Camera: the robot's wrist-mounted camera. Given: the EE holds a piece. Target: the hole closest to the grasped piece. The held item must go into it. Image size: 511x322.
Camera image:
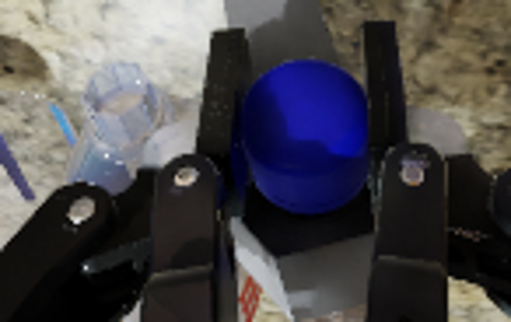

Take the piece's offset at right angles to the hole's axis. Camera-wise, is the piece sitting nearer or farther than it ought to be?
nearer
